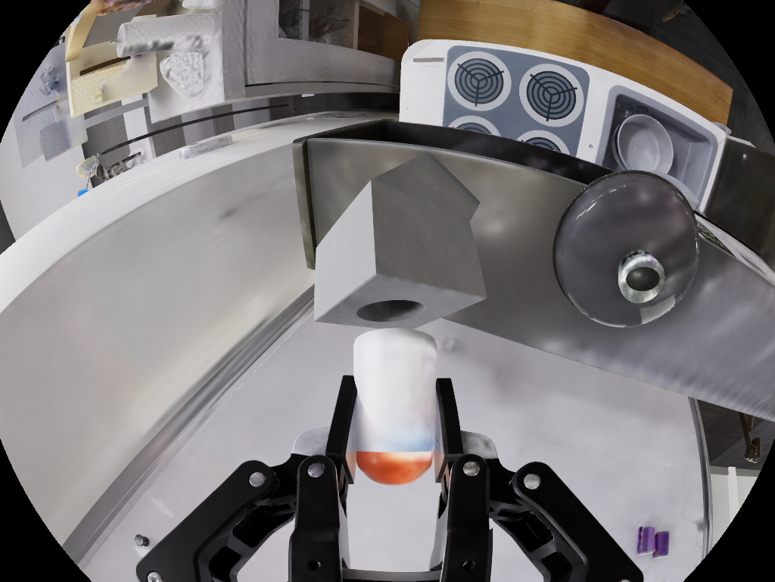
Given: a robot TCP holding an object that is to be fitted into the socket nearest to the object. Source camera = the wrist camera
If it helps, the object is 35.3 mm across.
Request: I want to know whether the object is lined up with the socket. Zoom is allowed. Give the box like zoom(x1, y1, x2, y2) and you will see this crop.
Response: zoom(210, 200, 530, 520)
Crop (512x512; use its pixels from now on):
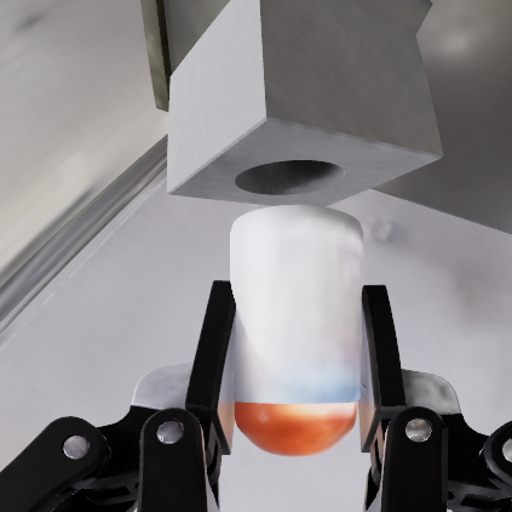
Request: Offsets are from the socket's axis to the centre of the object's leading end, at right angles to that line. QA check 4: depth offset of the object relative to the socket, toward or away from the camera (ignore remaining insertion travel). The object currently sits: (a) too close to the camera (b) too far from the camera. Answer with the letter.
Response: a
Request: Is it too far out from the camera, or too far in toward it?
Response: Too far in toward the camera, 21.6 mm.
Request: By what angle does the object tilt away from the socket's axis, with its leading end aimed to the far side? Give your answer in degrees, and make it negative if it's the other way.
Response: 10
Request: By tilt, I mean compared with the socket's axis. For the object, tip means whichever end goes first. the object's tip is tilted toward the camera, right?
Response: no
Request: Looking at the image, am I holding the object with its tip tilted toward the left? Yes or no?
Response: No
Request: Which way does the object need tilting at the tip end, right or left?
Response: Left
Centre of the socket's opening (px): (290, 179)
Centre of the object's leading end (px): (296, 230)
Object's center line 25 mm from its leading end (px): (296, 322)
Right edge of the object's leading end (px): (361, 229)
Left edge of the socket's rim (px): (235, 183)
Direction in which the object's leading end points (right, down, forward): [0.01, -0.85, 0.53]
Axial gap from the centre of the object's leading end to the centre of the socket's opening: 21.2 mm
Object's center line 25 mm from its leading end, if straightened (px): (304, 323)
